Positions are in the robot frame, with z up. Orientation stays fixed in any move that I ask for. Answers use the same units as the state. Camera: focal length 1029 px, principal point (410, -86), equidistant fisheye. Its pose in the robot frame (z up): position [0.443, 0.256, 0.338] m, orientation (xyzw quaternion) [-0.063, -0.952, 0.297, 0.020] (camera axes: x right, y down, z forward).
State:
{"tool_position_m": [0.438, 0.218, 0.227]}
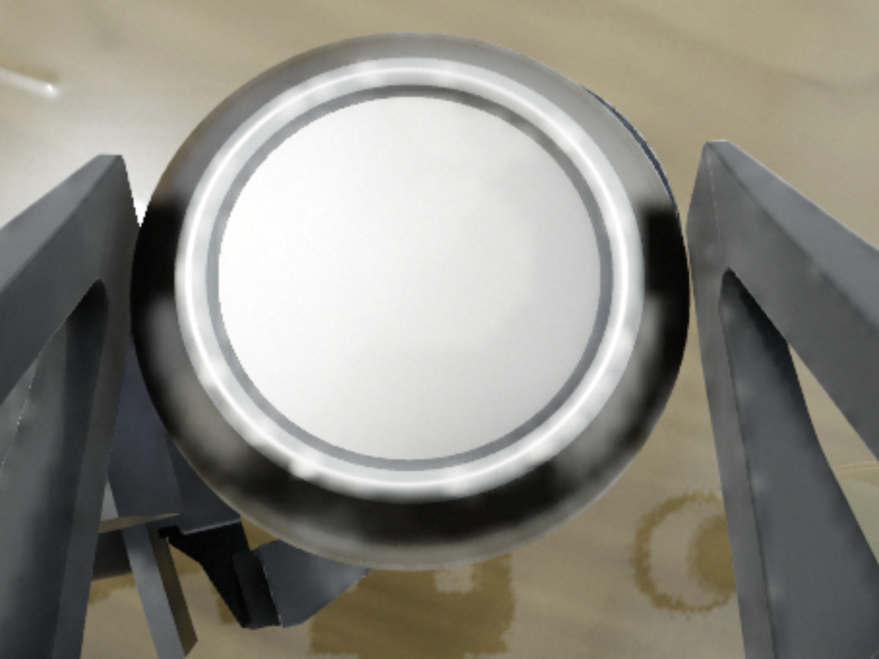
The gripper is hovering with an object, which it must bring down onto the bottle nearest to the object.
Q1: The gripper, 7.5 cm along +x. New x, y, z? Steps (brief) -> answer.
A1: Now at [0.438, 0.218, 0.227]
Move by [0.075, 0.000, 0.000]
x: 0.438 + 0.075 = 0.513
y: 0.218 + 0.000 = 0.218
z: 0.227 + 0.000 = 0.227
So: [0.513, 0.218, 0.227]
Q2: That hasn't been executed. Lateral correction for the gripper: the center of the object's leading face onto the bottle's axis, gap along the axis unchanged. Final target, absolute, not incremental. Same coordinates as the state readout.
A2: [0.425, 0.205, 0.227]
